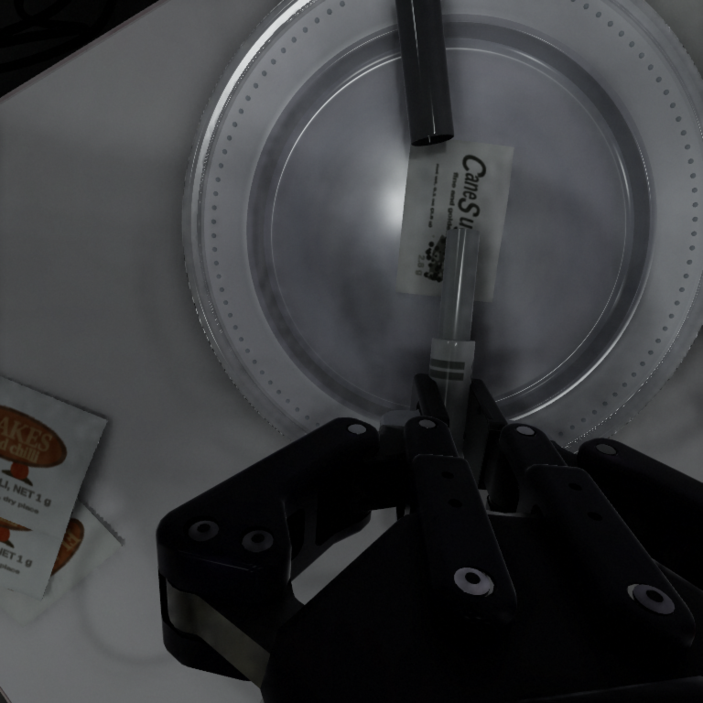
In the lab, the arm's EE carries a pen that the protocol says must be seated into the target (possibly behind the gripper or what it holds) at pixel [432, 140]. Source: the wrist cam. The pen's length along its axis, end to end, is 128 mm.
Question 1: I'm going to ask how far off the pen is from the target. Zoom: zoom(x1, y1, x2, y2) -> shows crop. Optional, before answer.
zoom(270, 80, 630, 440)
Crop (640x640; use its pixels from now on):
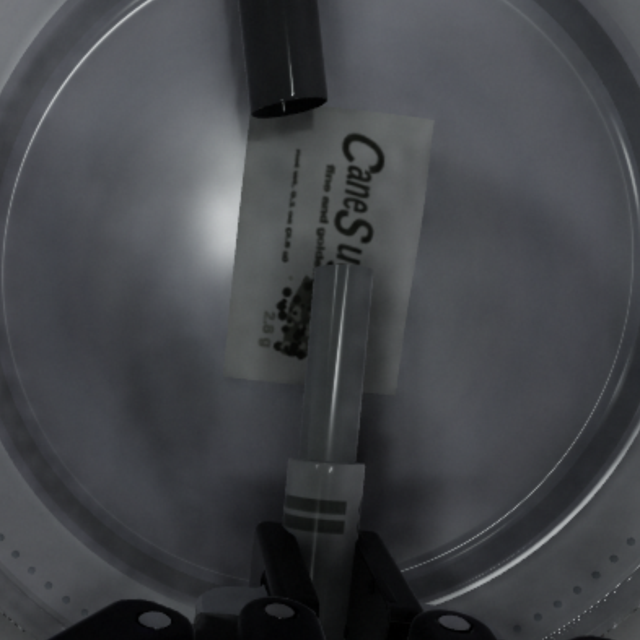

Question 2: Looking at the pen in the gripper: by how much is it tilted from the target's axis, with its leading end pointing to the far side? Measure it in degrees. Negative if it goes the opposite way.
+9

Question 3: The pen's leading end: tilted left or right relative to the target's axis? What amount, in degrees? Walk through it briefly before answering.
Leading end at x=343, y=269
50 mm back along its center line: x=319, y=532
If it were straight, that would be at x=368, y=524
The difference has a component of 49.4 px left
At about 5.24 px/mm, that's 49.4 / 5.24 = 9.4 mm
Its tail end leans asin(9.4 / 50) = 11° that way, so its leading end points right
So: Right, 11°

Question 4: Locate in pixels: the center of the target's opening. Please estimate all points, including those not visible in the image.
x=288, y=107

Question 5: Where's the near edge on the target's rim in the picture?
x=287, y=100

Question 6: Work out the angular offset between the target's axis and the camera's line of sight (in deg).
80°

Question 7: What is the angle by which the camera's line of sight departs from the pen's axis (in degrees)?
80°

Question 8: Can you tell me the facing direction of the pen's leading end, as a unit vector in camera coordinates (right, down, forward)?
[0.07, -0.99, -0.09]

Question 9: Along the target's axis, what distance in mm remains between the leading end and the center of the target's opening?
30.9 mm

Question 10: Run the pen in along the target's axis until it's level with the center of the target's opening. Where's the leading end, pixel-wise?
x=326, y=94
